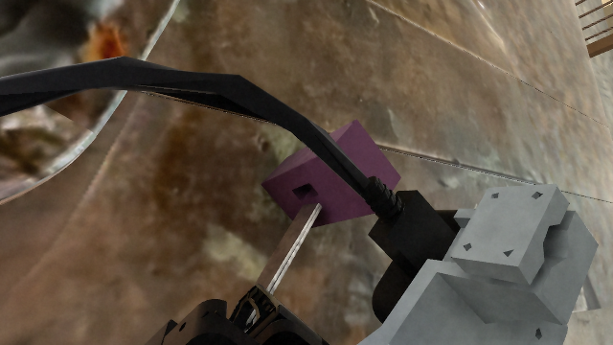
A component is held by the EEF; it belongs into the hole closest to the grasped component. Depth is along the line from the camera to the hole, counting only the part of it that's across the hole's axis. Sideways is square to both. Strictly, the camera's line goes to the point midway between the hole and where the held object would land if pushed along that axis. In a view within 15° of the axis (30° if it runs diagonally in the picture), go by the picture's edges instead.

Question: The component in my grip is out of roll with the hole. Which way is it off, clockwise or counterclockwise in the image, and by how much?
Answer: Clockwise, by 9.7°.
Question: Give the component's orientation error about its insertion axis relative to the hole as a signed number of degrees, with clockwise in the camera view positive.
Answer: 9.7°
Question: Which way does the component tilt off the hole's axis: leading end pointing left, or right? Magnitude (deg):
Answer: 7.3 degrees left
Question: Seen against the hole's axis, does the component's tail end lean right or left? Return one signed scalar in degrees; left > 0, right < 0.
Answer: -7.3
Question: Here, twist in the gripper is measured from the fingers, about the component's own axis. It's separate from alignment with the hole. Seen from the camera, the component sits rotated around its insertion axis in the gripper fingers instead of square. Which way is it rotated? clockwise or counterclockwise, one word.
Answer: clockwise
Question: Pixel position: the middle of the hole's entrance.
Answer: [304, 192]
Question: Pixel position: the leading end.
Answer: [312, 205]
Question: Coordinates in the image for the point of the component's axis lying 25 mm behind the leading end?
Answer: [293, 238]
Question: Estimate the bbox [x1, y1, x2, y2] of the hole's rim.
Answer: [291, 182, 319, 201]
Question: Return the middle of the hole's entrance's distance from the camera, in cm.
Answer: 22.6 cm
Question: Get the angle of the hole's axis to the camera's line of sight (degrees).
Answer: 57.1
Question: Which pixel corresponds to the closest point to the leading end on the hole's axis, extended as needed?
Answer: [303, 194]
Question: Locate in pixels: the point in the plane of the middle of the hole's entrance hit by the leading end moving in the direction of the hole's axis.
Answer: [314, 203]
